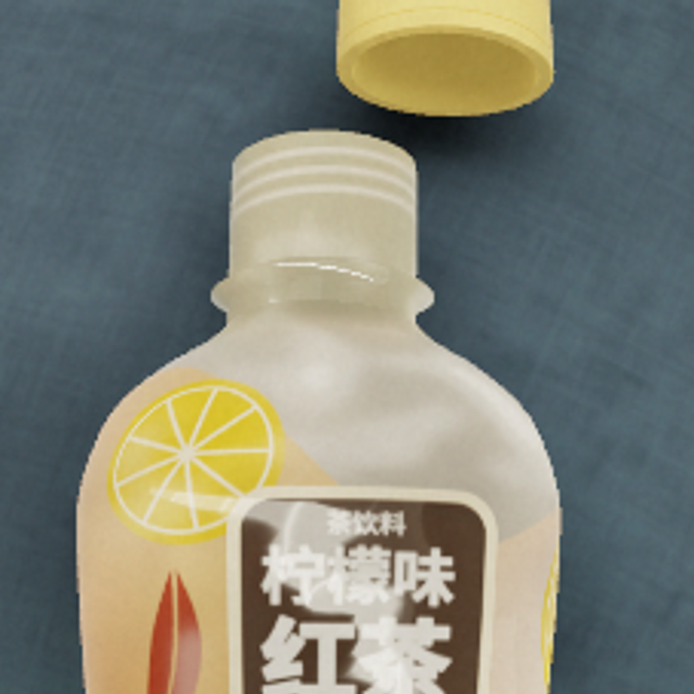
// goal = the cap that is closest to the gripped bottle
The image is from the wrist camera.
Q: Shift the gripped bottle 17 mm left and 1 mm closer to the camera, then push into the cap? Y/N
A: No. That move goes the wrong way. Tilt the gripped bottle's tail end 4° farther from the camera, pivoting on its leading end. Move the gripped bottle 17 mm right and 1 mm closer to the camera. Then guide it straight in.

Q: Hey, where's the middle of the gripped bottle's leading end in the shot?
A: [324, 170]

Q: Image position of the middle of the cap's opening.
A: [445, 75]

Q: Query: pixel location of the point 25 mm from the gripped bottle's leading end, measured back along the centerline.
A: [321, 324]

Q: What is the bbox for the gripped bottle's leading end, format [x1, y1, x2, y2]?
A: [232, 130, 416, 204]

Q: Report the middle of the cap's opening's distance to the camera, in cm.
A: 14.4 cm

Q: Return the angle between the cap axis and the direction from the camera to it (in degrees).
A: 61

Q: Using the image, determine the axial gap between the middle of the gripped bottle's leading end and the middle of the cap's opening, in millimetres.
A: 17

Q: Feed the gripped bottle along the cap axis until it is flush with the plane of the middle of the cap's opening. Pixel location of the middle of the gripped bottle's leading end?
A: [326, 76]

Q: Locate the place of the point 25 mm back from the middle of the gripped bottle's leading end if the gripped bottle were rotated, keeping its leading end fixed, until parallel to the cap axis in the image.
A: [322, 327]

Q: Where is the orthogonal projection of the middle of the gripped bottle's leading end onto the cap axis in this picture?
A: [445, 169]
